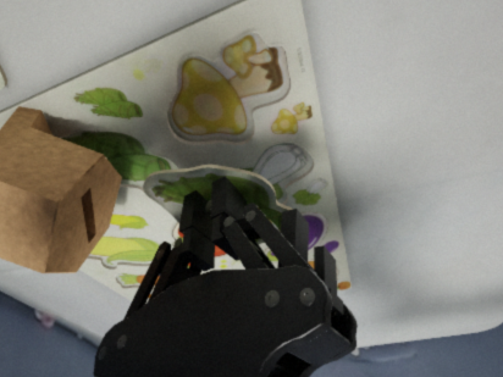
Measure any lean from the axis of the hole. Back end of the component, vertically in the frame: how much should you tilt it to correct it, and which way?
3°, down
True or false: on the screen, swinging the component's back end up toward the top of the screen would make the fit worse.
True
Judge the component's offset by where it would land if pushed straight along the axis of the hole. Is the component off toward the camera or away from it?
toward
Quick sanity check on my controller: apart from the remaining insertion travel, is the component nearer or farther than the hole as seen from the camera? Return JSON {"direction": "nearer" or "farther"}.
{"direction": "nearer"}
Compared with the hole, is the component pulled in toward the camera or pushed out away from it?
Pulled in
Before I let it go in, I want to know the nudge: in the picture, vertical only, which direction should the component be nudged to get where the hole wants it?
Down
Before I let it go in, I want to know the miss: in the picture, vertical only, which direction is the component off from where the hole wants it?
Up
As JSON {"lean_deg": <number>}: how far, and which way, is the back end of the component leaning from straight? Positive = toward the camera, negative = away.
{"lean_deg": -3}
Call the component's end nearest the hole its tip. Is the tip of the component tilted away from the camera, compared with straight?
No
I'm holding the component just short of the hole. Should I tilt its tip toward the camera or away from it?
Away from the camera.
